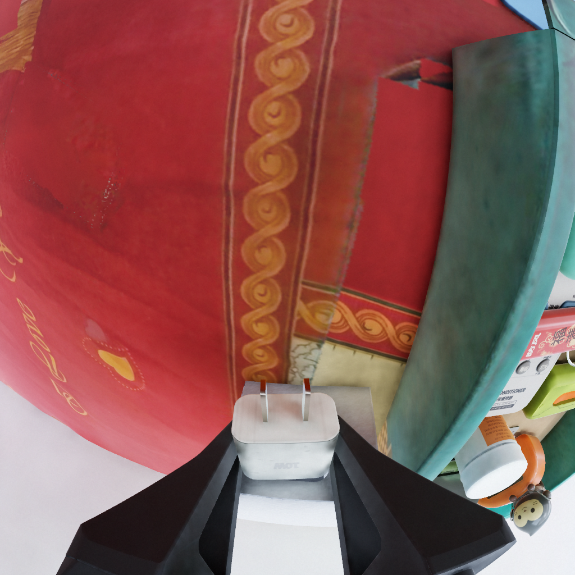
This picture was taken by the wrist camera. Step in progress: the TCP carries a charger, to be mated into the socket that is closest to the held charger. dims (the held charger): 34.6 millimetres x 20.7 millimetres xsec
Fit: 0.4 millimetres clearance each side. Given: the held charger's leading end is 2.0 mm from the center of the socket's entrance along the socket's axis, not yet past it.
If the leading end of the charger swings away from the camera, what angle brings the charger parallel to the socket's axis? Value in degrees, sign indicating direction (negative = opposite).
+1

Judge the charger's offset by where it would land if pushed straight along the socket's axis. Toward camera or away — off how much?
1.5 mm toward the camera.

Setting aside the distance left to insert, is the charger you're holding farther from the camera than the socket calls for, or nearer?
Nearer

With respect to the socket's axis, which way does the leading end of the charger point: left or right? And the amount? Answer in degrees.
Left, 1°

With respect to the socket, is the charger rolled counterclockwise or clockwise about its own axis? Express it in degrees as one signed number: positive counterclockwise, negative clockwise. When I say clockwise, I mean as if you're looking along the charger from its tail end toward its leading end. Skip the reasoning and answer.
+8

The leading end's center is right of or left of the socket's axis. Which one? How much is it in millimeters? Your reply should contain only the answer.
Left, 0.2 mm

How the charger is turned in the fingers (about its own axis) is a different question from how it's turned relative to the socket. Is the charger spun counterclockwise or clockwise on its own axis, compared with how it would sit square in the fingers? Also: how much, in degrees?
Counterclockwise, 1°

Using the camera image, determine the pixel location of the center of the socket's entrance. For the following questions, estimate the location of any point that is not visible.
(286, 457)

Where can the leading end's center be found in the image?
(285, 458)

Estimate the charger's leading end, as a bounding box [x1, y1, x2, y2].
[242, 436, 328, 480]

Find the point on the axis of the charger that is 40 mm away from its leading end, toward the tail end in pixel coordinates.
(285, 398)

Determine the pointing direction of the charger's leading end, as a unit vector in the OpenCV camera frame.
[0.00, 0.88, 0.47]

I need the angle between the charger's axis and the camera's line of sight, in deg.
27°

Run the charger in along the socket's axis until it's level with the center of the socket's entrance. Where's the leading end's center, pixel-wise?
(285, 460)
